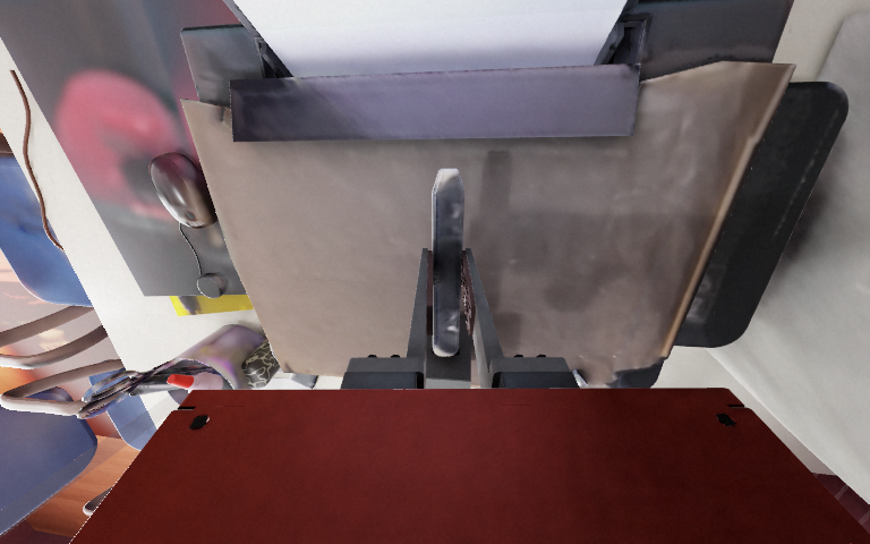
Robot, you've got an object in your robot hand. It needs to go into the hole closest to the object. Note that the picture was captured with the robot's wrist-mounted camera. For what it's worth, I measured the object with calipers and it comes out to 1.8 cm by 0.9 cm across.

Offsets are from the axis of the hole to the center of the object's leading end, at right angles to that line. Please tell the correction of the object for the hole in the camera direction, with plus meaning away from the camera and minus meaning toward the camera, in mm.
+8.4 mm

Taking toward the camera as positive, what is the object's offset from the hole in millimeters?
8.4 mm

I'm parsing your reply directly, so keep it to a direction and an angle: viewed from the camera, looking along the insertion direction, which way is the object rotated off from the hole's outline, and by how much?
counterclockwise 8.1°

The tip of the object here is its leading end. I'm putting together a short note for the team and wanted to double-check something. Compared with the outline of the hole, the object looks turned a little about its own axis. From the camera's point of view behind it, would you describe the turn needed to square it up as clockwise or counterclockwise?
Clockwise
